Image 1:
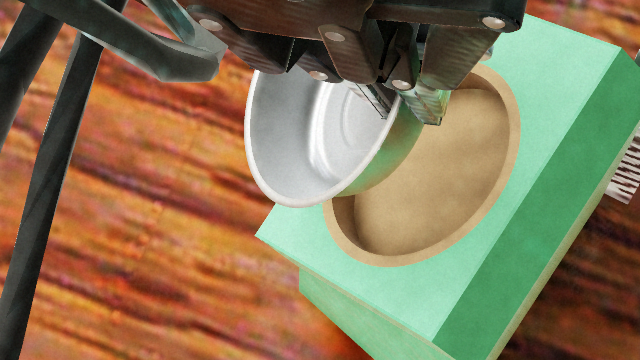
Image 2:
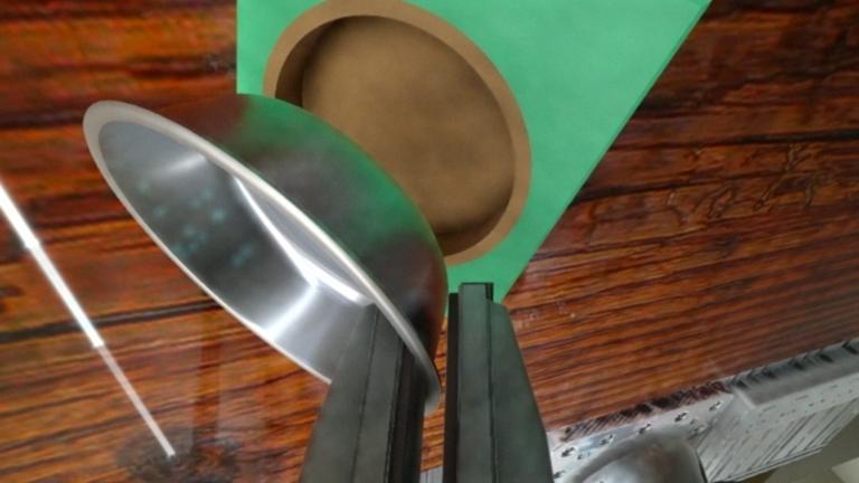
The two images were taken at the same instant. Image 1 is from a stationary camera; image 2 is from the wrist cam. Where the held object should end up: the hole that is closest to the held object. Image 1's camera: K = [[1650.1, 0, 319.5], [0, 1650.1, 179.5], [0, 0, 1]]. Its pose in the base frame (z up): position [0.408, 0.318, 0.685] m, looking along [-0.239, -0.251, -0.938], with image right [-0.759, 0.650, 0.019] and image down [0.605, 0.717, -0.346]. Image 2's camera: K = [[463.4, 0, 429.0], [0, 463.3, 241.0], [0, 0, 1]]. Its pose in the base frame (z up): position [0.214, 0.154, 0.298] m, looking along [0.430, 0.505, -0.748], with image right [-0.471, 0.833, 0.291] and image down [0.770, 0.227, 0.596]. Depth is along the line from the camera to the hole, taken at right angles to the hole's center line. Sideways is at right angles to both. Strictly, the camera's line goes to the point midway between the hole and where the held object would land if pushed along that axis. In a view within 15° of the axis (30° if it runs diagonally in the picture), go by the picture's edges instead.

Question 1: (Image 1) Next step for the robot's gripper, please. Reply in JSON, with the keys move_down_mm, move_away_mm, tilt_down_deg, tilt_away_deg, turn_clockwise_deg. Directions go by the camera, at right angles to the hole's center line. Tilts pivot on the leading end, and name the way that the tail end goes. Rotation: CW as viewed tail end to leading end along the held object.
{"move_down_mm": 4.2, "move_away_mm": 1.2, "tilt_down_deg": -15, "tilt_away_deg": -4, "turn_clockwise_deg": 0}
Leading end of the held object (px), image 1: (375, 106)
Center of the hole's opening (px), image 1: (417, 160)
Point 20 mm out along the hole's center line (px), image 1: (383, 130)
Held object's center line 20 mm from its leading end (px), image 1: (326, 86)
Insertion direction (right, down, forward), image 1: [0.58, 0.46, 0.68]
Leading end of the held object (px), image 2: (334, 213)
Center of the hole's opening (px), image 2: (386, 156)
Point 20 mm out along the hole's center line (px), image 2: (348, 196)
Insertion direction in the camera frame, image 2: [0.37, -0.59, 0.71]
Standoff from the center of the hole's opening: 30 mm
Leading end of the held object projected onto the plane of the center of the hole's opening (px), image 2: (396, 147)
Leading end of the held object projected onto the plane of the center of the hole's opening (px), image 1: (428, 152)

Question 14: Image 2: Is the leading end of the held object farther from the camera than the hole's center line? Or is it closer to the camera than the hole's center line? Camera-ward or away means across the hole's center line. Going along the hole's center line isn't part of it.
Closer
